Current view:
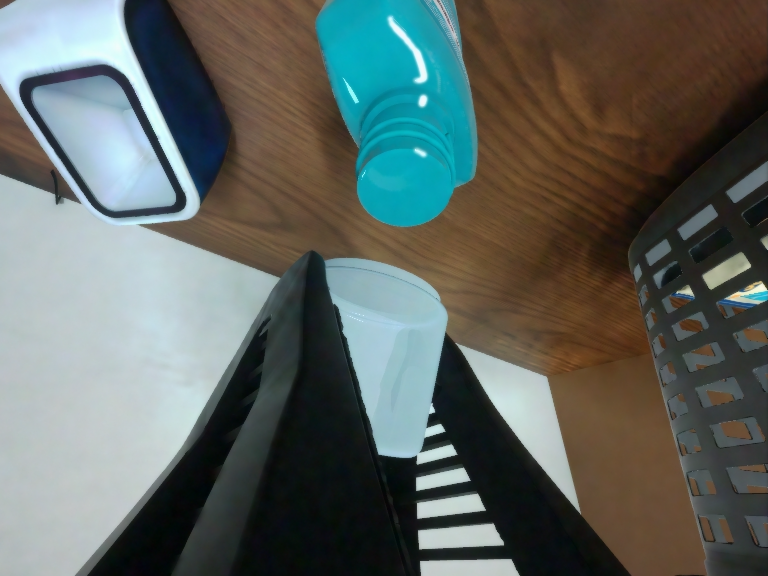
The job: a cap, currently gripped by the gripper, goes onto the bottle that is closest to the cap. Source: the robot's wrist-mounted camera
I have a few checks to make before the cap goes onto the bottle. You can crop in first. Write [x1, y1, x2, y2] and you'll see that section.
[180, 40, 540, 400]
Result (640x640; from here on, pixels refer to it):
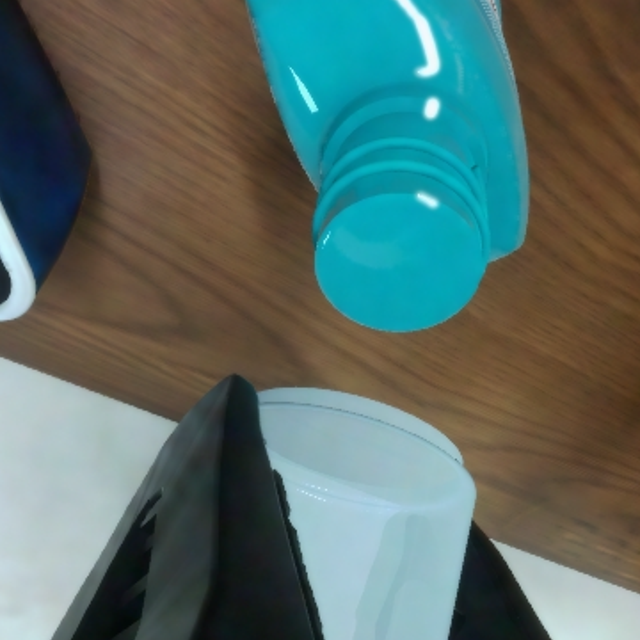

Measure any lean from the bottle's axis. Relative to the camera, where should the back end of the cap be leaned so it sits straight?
Toward the camera

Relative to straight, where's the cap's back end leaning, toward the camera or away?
It's leaning away from the camera.

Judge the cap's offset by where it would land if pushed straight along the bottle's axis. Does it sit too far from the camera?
Yes.

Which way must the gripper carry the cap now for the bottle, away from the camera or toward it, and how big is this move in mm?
Toward the camera, 4.5 mm.

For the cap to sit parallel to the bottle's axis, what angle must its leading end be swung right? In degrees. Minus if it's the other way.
-9

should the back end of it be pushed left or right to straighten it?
right

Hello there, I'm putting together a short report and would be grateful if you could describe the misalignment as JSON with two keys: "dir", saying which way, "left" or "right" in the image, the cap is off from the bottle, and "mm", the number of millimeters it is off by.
{"dir": "left", "mm": 4.8}

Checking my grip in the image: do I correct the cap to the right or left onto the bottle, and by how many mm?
Right, 4.8 mm

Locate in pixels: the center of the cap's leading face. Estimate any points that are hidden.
[349, 445]

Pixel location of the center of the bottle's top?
[397, 275]

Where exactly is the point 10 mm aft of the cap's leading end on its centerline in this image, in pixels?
[330, 517]

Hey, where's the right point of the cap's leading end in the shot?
[460, 471]

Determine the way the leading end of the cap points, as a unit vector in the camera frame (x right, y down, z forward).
[0.23, -0.90, 0.38]

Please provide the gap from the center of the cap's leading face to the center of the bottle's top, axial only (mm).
29.7 mm

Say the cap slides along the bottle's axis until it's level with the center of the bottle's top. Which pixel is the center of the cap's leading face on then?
[365, 295]

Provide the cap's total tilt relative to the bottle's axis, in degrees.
15°
